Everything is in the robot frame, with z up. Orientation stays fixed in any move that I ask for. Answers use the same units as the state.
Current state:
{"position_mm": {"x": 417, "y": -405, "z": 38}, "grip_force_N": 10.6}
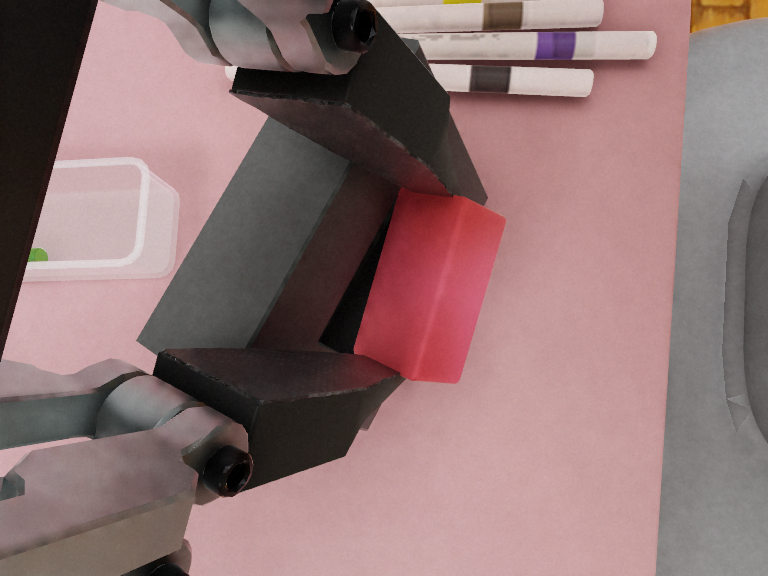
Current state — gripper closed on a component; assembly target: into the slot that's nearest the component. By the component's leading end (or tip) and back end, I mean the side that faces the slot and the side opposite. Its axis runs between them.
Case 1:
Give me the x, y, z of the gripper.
{"x": 417, "y": -405, "z": 38}
